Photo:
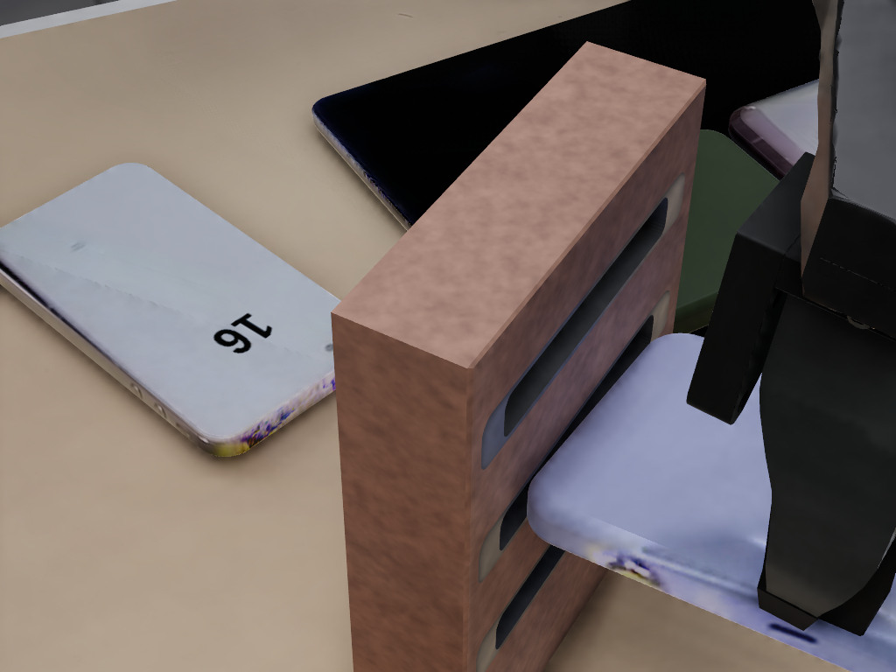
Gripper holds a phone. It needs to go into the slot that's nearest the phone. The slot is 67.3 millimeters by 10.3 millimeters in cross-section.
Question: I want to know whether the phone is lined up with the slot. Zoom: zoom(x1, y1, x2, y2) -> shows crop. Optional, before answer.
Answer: zoom(350, 162, 860, 672)
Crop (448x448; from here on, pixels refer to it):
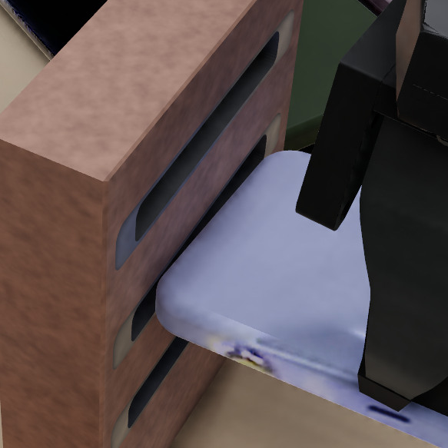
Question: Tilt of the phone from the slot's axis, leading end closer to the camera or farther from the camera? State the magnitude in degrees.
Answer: 3.0° farther
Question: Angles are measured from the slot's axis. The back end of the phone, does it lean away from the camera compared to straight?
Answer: No
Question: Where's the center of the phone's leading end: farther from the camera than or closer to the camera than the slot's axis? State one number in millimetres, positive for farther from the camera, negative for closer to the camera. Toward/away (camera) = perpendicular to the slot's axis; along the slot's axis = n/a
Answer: -1.5
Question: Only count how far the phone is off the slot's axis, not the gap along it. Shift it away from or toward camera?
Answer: Away
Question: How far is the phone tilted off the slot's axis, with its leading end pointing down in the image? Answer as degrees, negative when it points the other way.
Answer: 1.4
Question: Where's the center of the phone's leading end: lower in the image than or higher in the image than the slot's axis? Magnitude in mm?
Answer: 2.1 mm higher
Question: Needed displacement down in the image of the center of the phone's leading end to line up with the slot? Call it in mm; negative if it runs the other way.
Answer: 2.1
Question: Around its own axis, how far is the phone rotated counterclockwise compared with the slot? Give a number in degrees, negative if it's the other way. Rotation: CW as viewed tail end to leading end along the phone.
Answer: -6.3
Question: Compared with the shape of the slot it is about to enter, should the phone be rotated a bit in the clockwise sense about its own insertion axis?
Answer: No
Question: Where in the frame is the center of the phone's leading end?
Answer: (212, 225)
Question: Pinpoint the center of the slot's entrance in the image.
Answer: (203, 231)
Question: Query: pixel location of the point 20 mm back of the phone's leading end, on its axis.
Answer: (292, 256)
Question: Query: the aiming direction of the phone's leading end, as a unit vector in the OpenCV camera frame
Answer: [-0.85, -0.32, 0.41]
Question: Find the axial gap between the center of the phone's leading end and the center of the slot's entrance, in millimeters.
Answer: 1.8
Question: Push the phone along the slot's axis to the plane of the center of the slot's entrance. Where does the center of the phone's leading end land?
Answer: (204, 222)
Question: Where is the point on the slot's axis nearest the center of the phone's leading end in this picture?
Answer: (210, 234)
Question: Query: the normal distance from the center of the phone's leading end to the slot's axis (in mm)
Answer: 2.6
